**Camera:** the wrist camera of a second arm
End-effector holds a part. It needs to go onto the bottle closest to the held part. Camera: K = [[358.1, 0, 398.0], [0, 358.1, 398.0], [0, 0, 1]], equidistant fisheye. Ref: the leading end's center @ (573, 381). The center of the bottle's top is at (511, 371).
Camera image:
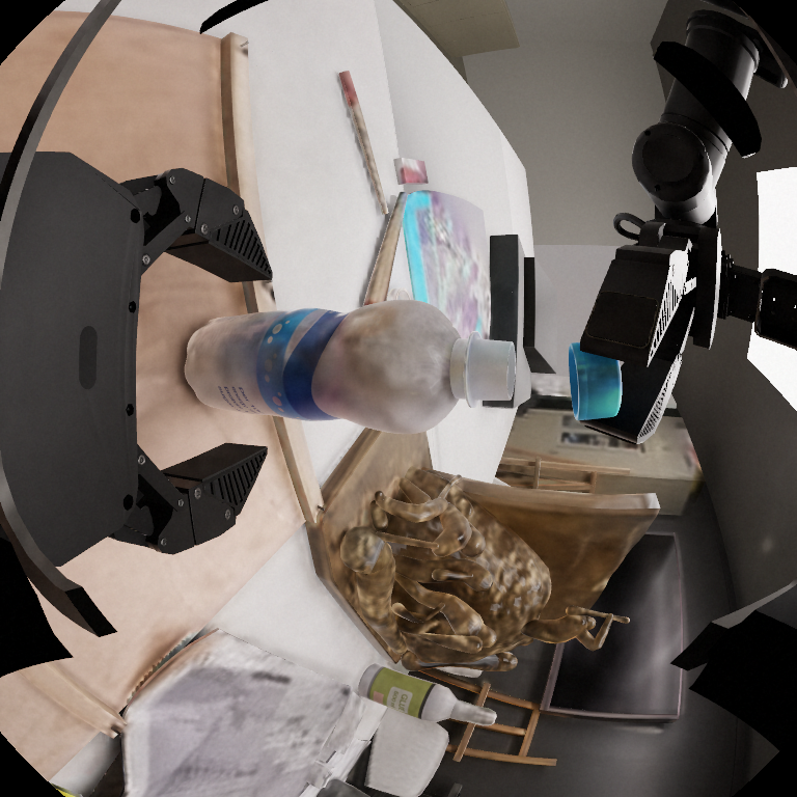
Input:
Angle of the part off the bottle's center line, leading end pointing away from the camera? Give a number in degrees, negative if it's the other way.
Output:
-5
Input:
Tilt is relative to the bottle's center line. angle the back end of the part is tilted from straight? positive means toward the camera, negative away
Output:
-5°
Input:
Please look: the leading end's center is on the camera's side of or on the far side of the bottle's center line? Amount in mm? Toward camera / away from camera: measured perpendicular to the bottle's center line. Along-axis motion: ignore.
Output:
Unclear from this view: somewhere between 15 mm to the camera's side and 2 mm to the camera's side. I'd look again from closer, or from another side.
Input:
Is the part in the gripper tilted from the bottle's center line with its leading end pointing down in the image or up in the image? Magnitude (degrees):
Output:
8° down
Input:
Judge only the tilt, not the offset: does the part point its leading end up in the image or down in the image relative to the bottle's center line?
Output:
Down
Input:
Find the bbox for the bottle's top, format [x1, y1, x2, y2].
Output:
[506, 341, 515, 400]
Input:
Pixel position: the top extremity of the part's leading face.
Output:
(569, 343)
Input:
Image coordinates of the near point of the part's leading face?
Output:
(578, 382)
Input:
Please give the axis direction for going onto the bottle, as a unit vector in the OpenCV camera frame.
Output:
[-0.90, -0.07, 0.44]
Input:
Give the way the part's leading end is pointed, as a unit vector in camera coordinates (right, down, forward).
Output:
[-0.93, 0.07, 0.37]
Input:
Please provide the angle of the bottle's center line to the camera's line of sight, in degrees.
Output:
82
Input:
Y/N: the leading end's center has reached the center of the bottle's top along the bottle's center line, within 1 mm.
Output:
No
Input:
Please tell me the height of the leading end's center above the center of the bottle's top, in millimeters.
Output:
27
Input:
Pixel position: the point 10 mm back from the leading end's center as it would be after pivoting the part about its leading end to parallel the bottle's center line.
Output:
(597, 383)
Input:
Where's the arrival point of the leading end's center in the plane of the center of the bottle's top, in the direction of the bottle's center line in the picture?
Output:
(509, 378)
